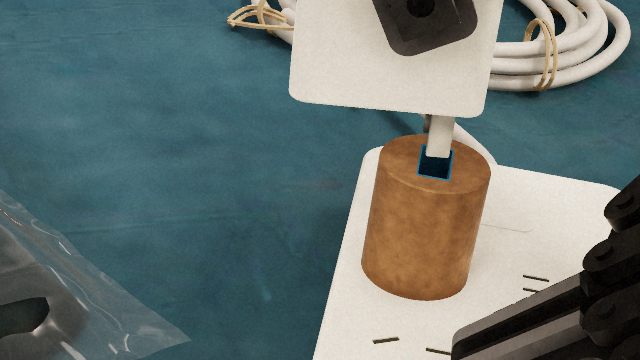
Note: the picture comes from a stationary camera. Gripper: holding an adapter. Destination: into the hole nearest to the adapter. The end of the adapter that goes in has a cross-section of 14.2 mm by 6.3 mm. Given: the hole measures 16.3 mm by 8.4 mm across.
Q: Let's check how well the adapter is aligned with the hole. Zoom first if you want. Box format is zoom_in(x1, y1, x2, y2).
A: zoom_in(320, 0, 560, 240)
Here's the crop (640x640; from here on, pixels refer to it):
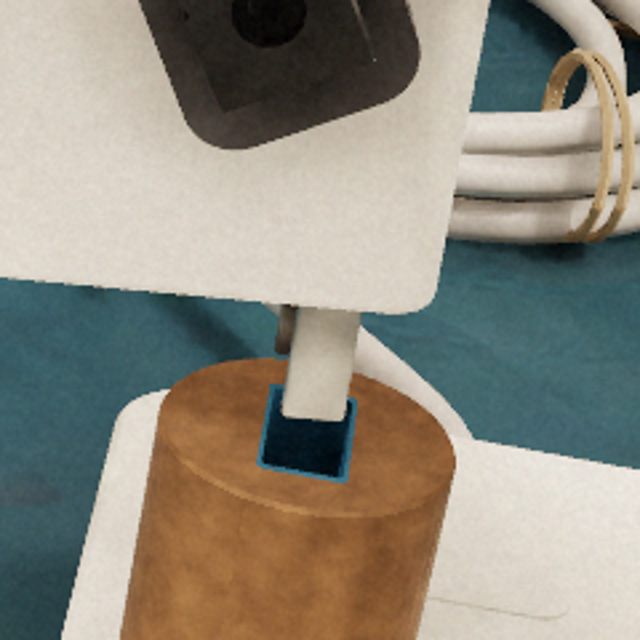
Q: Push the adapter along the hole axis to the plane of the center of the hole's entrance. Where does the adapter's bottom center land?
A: (296, 441)
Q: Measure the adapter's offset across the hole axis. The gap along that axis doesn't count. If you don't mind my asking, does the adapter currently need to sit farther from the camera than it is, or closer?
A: farther
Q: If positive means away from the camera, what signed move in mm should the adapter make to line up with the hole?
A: +2 mm
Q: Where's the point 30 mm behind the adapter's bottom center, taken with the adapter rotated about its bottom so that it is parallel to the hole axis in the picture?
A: (361, 117)
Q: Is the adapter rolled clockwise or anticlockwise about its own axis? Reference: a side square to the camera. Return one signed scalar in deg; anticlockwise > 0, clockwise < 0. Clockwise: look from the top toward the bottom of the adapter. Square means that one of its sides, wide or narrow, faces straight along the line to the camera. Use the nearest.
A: +8.2
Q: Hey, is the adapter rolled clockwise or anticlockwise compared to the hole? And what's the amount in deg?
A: Anticlockwise, 8.0 degrees
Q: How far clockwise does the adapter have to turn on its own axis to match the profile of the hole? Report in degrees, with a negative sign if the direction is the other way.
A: +8.0
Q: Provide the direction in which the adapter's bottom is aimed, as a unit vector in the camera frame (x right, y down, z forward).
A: [-0.10, 0.85, 0.52]
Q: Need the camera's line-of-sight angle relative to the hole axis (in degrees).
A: 60.8 degrees
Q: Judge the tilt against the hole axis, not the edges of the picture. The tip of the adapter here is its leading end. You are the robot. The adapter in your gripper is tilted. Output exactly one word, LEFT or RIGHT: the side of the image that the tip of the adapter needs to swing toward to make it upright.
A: LEFT
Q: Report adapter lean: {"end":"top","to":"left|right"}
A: {"end":"top","to":"left"}
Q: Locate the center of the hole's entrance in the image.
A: (308, 432)
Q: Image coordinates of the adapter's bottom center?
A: (307, 385)
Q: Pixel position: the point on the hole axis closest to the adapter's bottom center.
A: (319, 377)
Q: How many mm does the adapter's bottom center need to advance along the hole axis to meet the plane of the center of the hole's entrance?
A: 7 mm
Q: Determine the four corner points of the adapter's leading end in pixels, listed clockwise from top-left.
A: (273, 349), (333, 354), (343, 424), (280, 418)
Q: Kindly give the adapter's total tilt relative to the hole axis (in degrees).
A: 1.6 degrees
